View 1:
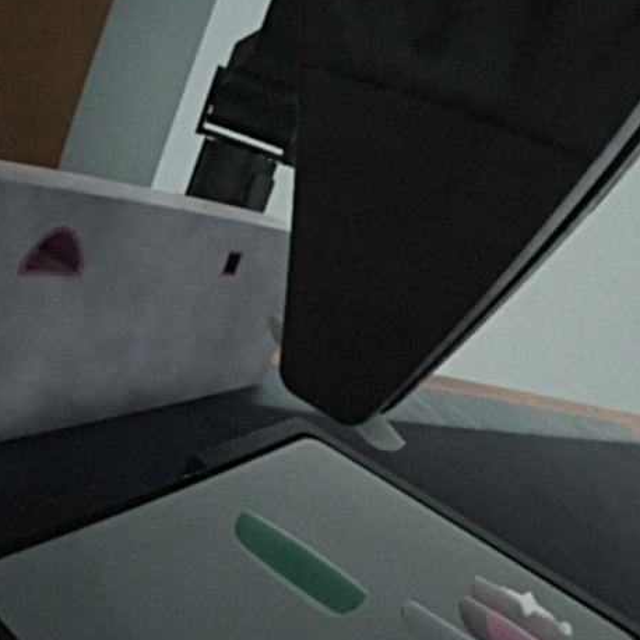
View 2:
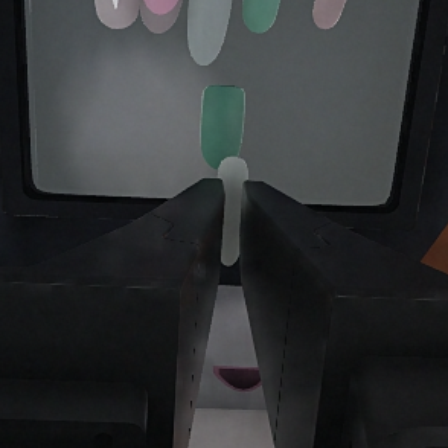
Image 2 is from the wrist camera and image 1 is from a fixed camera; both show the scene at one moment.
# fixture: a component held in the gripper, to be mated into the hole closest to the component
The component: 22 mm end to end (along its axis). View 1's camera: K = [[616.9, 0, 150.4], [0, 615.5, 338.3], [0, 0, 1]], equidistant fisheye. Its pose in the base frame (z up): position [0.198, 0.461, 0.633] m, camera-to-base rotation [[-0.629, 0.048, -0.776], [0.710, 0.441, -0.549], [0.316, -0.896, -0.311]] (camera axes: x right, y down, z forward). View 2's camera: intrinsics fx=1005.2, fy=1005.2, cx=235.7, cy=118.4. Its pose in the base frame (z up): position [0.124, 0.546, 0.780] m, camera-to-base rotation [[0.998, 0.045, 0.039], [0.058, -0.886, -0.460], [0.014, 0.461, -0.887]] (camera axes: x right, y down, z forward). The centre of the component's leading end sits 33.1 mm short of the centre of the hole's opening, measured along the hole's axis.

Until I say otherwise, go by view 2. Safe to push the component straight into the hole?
No. Swing the component's rear end 16 degrees towards the camera, pivoting on its leading end. Move the component 5 mm right and 5 mm away from the camera. Then guide it straight in.
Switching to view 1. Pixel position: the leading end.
x=270, y=317
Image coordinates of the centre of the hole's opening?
x=57, y=251
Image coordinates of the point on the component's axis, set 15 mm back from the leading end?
x=358, y=404
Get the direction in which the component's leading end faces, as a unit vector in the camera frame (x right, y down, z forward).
[-0.60, -0.67, 0.45]
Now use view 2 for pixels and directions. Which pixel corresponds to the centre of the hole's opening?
x=242, y=379
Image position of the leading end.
x=227, y=265
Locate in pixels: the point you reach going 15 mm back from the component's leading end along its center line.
x=232, y=191
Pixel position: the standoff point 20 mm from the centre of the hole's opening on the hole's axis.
x=248, y=305
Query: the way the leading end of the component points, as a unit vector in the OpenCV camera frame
[-0.05, 0.98, 0.20]
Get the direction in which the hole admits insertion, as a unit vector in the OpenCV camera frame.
[-0.06, 0.89, 0.46]
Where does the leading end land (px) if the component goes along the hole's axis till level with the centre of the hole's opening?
x=219, y=393
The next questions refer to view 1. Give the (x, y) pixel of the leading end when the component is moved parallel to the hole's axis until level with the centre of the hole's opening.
x=90, y=224
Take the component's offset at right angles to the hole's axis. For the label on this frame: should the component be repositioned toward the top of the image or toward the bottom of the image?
Bottom
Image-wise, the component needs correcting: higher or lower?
Lower
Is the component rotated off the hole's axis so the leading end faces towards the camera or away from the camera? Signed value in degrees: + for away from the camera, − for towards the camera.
-4
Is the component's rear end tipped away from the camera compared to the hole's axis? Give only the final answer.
yes
